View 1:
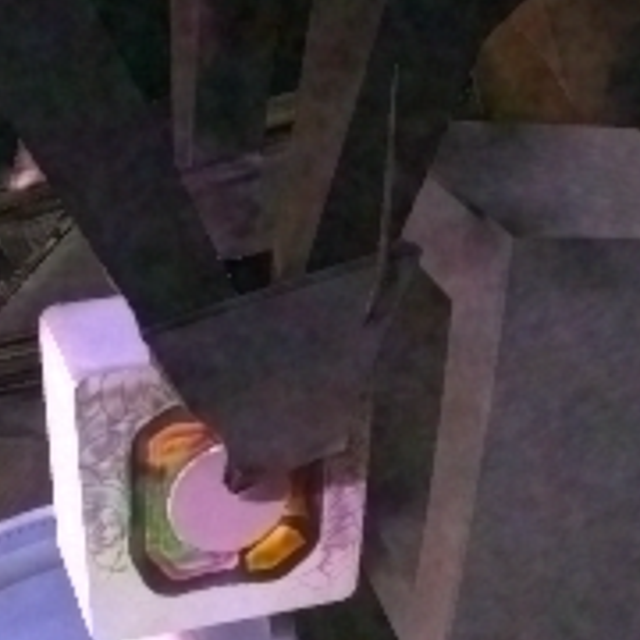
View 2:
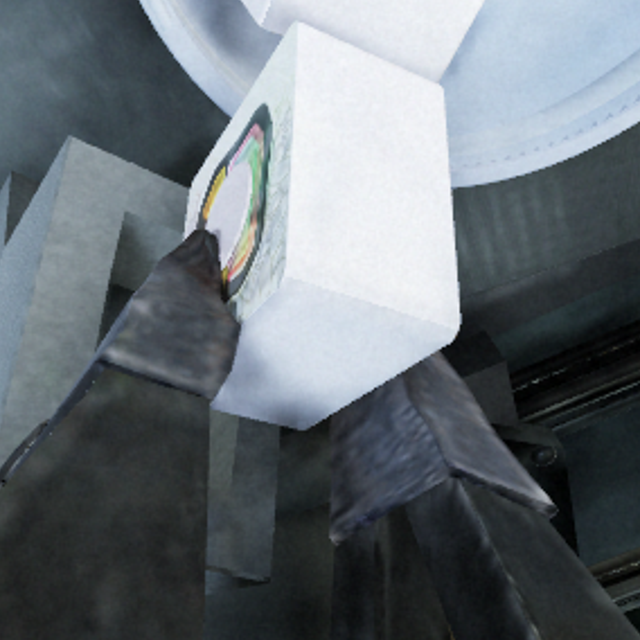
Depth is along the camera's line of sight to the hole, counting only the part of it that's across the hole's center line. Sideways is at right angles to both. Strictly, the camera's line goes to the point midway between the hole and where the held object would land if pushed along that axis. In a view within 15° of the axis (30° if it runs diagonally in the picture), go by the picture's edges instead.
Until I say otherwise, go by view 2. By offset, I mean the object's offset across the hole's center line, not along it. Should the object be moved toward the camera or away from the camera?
toward the camera
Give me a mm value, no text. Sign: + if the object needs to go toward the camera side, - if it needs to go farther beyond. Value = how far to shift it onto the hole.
10.8
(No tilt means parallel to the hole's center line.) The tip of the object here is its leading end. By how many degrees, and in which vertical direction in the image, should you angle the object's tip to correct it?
5° up
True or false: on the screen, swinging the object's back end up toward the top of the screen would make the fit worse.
True
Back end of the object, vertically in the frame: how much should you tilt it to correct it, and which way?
5°, down
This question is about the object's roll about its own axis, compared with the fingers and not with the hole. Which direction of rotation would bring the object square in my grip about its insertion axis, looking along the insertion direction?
Clockwise
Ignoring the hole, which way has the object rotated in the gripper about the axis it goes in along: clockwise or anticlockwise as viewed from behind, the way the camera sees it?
anticlockwise
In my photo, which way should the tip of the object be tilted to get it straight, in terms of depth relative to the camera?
Toward the camera
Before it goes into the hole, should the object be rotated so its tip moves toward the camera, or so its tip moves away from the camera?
It should be rotated so its tip moves toward the camera.
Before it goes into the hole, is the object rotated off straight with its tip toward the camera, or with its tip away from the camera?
It's rotated with its tip away from the camera.
